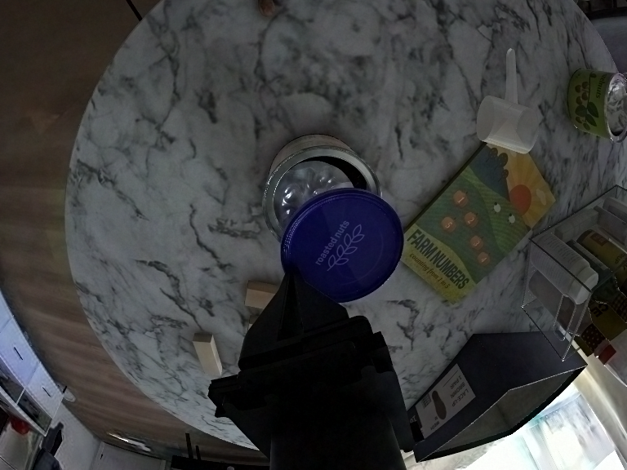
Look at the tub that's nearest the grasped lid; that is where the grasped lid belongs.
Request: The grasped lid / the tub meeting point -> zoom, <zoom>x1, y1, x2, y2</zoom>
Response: <zoom>190, 50, 480, 340</zoom>
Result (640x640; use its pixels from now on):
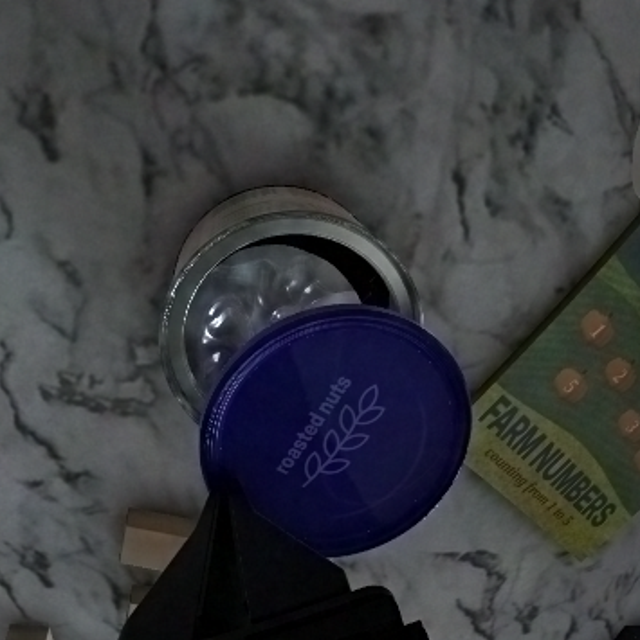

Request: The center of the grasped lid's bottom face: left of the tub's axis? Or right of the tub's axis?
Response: Right

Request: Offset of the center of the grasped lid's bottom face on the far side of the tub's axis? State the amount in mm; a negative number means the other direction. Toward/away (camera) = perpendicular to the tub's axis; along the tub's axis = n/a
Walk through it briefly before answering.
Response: Leading end at (337, 437), tub at (294, 344)
Gap along the axis ≈ 13.9 mm
Pushed straight on, it lands at (330, 416)
Its miss has a component of 79.9 px farther from the camera
Scale that way ≈ 2.75 px/mm
Offset = 79.9 / 2.75 = 29.1 mm
Answer: 29.1

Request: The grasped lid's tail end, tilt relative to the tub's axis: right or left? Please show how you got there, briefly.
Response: Leading end at (337, 437)
10 mm back along its center line: (345, 452)
If it were straight, that would be at (343, 454)
The difference has a component of 2.4 px right
At about 3.31 px/mm, that's 2.4 / 3.31 = 0.7 mm
Its tail end leans asin(0.7 / 10) = 4° that way, so its leading end points left
Answer: Right

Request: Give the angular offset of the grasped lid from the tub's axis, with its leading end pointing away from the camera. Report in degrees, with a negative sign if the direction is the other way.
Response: 2

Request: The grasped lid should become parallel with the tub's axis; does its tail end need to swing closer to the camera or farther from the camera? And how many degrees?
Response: Farther, 2°
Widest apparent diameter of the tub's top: 266 px
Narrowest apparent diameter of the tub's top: 242 px
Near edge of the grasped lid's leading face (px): (298, 310)
